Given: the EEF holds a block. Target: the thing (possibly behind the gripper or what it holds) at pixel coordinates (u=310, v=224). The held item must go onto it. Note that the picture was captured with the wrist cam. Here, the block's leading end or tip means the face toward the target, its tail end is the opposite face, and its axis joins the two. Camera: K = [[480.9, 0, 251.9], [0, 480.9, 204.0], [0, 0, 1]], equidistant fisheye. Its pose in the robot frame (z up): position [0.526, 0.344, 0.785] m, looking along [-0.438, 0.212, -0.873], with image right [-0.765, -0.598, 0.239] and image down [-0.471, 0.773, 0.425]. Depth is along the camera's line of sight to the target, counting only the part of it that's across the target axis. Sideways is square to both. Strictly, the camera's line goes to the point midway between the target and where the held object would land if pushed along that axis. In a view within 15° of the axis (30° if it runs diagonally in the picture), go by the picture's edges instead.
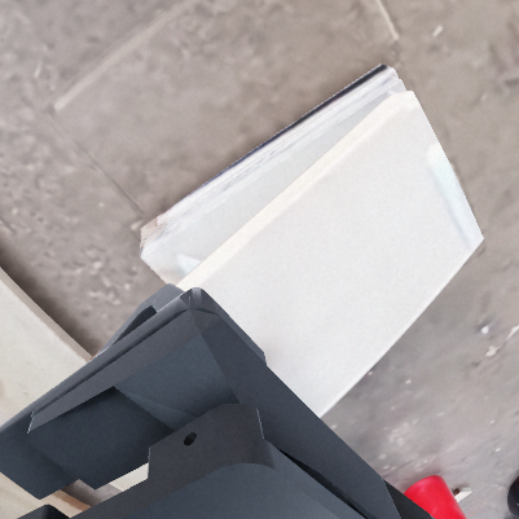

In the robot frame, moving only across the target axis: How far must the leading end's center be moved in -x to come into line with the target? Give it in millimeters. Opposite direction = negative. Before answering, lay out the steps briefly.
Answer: Move right ≈ 17.1 mm, along [-0.35, -0.93, 0.00]
Move away from the camera ≈ 15.1 mm, along [-0.93, 0.35, 0.00]
x: 17.1 × -0.35 + 15.1 × -0.93 = -20.0 mm
Answer: 20.0
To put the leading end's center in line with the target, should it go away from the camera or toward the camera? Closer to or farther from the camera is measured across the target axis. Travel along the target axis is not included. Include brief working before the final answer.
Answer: Leading end at (308, 291), target at (310, 224)
Gap along the axis ≈ 59.1 mm
Pushed straight on, it lands at (268, 222)
Its miss has a component of 25.4 px toward the camera
Scale that way ≈ 1.69 px/mm
Offset = 25.4 / 1.69 = 15.0 mm
Answer: Away
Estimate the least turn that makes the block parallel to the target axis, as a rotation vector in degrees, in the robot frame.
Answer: [-21, -5, 0]
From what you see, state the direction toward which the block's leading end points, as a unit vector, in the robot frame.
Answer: [-0.08, 0.36, -0.93]
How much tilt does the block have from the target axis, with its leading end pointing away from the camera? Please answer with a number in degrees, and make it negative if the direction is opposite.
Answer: 12
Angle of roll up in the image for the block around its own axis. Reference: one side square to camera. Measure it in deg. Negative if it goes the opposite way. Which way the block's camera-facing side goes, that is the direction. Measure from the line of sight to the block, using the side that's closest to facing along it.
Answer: 22
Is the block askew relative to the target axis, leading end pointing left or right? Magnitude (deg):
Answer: Left, 18°
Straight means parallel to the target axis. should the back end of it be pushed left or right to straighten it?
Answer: left
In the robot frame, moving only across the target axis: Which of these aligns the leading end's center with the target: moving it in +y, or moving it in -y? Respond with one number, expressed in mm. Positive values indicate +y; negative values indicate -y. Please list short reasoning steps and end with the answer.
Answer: Move right ≈ 17.1 mm, along [-0.35, -0.93, 0.00]
Move away from the camera ≈ 15.1 mm, along [-0.93, 0.35, 0.00]
y: 17.1 × -0.93 + 15.1 × 0.35 = -10.6 mm
Answer: -10.6
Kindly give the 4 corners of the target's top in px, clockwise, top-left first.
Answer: (139, 258), (403, 76), (452, 193), (228, 348)
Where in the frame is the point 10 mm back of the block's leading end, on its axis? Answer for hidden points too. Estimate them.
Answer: (321, 298)
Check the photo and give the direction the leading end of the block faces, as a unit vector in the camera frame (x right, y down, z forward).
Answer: [-0.37, -0.08, 0.92]
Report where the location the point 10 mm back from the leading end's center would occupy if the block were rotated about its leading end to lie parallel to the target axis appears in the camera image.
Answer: (317, 307)
